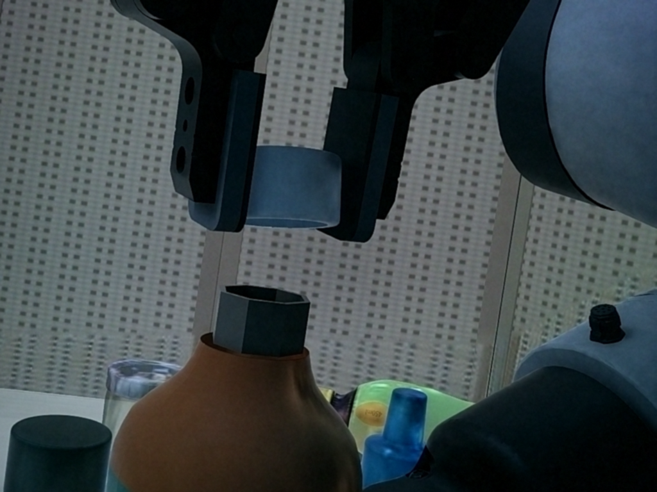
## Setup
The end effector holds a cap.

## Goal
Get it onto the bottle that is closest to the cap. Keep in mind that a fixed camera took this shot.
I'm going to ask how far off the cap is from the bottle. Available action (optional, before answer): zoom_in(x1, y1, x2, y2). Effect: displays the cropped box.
zoom_in(200, 110, 420, 330)
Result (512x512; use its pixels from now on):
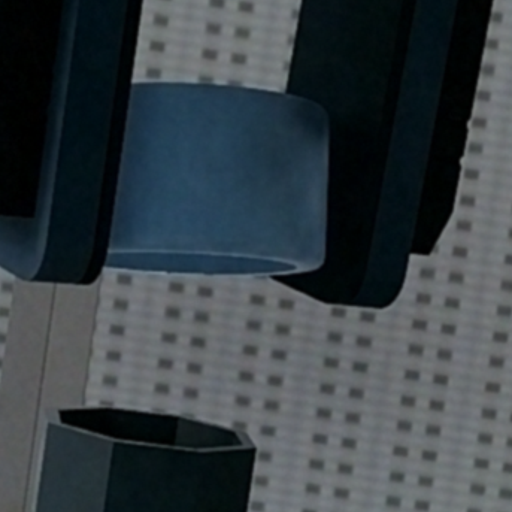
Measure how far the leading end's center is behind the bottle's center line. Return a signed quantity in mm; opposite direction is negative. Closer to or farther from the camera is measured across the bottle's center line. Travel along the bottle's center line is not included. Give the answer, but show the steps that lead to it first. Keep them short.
Leading end at [186, 263], bottle at [149, 426]
Gap along the axis ≈ 18.6 mm
Pushed straight on, it lands at [161, 433]
Its miss has a component of 5.1 px toward the viewer
Scale that way ≈ 1.59 px/mm
Offset = 5.1 / 1.59 = 3.2 mm
=> -3.2
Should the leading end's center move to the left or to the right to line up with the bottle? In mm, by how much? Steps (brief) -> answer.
Leading end at [186, 263], bottle at [149, 426]
Gap along the axis ≈ 18.6 mm
Pushed straight on, it lands at [161, 433]
Its miss has a component of 12.7 px to the right
Scale that way ≈ 9.24 px/mm
Offset = 12.7 / 9.24 = 1.4 mm
=> left, 1.4 mm
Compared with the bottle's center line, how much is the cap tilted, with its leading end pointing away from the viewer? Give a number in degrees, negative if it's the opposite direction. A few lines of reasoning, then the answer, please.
If it were straight, the cap would be seen about 85° from end-on
It's seen about 95° from end-on
Its top leans 95 - 85 = 10° away from the viewer, so its leading end points toward the viewer
=> -10
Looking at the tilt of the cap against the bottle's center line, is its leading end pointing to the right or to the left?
right
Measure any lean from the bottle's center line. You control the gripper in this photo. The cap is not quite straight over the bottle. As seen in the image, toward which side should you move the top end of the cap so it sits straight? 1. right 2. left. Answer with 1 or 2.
1
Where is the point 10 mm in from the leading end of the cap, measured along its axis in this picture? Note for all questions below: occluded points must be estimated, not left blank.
[190, 170]
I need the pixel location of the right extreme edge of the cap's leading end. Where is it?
[324, 269]
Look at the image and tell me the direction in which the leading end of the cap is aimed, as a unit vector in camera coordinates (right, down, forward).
[-0.03, 1.00, -0.07]
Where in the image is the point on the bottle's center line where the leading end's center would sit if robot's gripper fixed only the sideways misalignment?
[174, 259]
